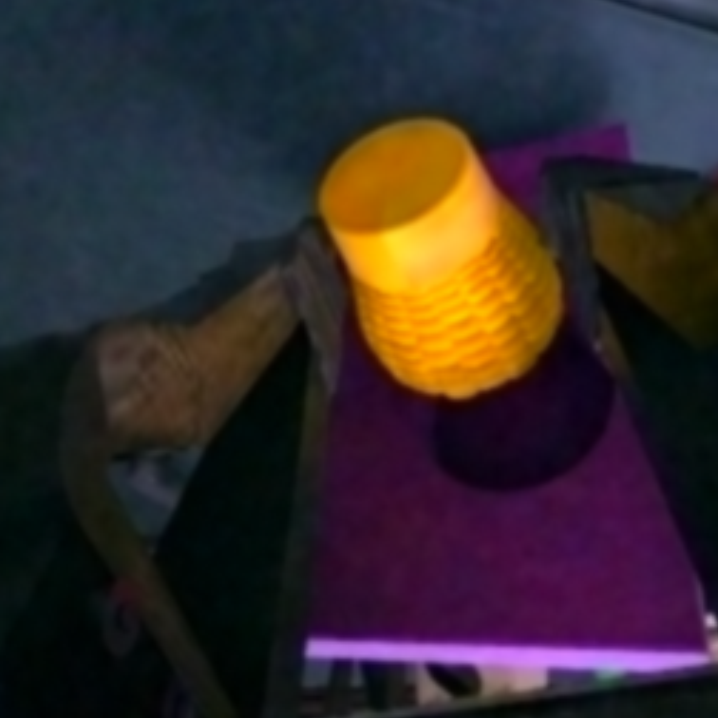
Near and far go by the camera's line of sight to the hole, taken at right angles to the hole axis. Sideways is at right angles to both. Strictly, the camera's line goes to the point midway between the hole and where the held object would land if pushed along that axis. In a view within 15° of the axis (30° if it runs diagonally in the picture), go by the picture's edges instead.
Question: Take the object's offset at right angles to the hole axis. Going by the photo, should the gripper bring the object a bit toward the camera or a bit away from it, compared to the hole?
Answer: A bit toward the camera, 11 mm.

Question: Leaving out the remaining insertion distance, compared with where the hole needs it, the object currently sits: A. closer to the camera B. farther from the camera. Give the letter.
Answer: B
